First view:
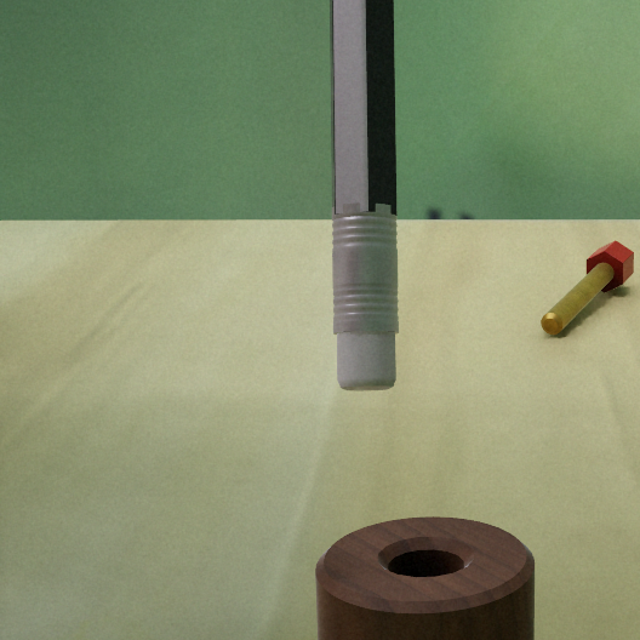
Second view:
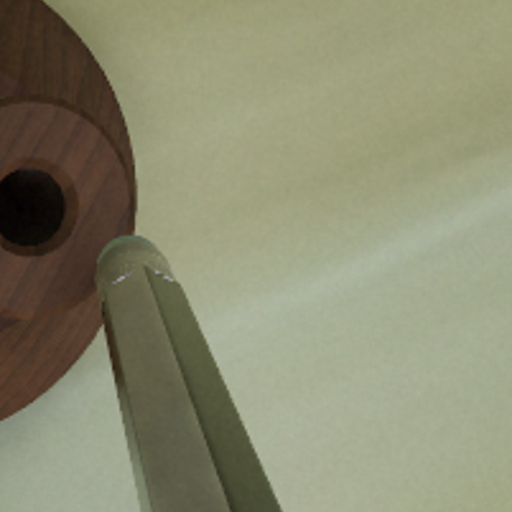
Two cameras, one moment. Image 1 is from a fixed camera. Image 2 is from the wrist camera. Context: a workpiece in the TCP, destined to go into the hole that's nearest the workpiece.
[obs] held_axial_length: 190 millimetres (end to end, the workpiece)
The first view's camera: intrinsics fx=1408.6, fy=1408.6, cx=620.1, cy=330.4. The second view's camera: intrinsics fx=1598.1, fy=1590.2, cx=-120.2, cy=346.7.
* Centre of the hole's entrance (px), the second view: [31, 207]
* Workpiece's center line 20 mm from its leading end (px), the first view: [364, 217]
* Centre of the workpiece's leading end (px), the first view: [366, 389]

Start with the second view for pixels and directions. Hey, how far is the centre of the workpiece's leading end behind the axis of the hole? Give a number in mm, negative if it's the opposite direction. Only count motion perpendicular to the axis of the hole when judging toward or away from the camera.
3.8

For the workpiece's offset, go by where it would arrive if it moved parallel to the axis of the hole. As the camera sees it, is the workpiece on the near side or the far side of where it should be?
the far side
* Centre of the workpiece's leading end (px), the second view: [129, 264]
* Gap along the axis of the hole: 21.2 mm

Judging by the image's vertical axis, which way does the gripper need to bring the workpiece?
Up

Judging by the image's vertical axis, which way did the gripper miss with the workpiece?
Down

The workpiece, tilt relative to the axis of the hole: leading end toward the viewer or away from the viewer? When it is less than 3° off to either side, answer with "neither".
Away

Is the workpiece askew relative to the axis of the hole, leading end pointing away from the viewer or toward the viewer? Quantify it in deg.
Away, 18°
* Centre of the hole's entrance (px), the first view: [426, 556]
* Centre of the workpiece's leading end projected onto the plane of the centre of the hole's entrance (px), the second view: [58, 255]
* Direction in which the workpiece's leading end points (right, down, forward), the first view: [0.03, 1.00, -0.08]
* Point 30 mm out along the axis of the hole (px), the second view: [132, 211]

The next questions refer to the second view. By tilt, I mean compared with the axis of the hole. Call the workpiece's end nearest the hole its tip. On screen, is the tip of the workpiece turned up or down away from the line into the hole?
up

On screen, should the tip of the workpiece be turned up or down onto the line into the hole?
down
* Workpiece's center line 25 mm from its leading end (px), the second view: [147, 321]
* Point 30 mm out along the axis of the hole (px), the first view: [423, 313]
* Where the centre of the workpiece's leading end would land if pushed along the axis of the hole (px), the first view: [370, 560]

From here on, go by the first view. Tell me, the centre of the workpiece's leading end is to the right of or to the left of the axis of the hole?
Left
